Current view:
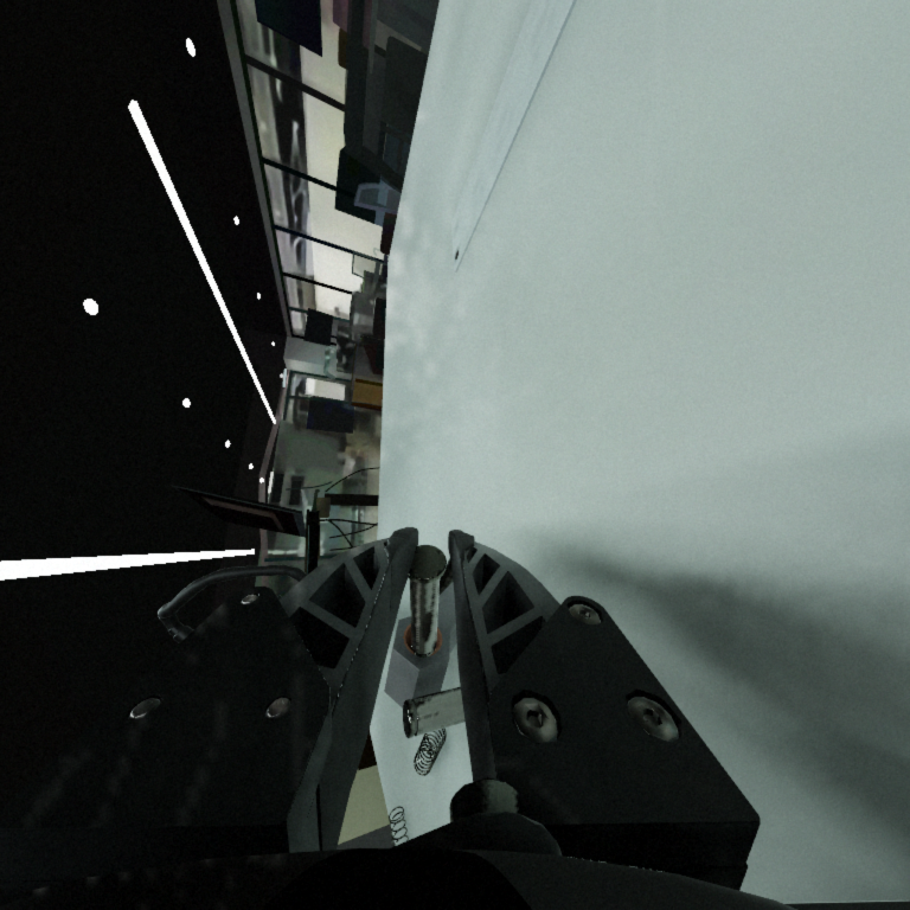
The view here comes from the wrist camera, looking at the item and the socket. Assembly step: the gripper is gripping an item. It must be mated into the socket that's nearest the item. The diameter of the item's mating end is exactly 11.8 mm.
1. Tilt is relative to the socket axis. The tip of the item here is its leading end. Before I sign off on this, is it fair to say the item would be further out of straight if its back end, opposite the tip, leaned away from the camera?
No

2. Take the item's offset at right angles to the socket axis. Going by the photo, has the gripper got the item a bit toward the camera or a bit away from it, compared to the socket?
A bit toward the camera, 7 mm.

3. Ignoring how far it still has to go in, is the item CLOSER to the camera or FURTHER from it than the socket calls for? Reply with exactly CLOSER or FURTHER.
CLOSER

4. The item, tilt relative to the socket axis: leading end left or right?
Right

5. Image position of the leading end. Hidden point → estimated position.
[423, 644]

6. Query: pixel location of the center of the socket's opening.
[423, 637]

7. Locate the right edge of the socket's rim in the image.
[440, 641]

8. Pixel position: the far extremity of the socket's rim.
[426, 622]

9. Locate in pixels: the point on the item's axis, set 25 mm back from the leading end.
[424, 613]

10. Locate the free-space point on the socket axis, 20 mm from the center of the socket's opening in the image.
[430, 606]

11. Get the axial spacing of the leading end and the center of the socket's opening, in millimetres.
4

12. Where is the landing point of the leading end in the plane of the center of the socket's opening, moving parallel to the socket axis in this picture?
[422, 650]

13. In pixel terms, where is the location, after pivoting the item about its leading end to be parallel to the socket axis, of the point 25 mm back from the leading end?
[433, 604]

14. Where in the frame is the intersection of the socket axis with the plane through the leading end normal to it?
[424, 631]
